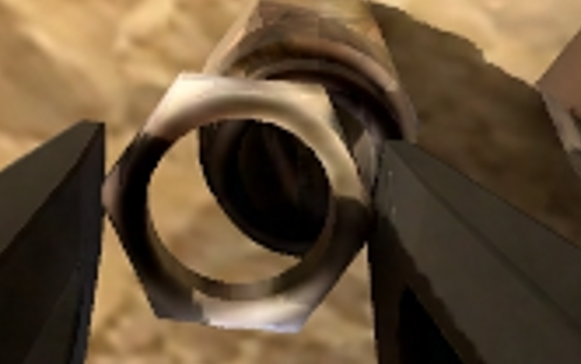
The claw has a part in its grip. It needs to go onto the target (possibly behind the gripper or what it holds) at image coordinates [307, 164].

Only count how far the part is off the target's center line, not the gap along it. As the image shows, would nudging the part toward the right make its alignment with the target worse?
No
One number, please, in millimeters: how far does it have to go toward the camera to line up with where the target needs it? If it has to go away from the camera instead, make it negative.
+3.0 mm
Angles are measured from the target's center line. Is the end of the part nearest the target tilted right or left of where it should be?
left
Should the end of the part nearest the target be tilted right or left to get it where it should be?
right
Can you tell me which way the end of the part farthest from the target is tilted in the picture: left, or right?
Right
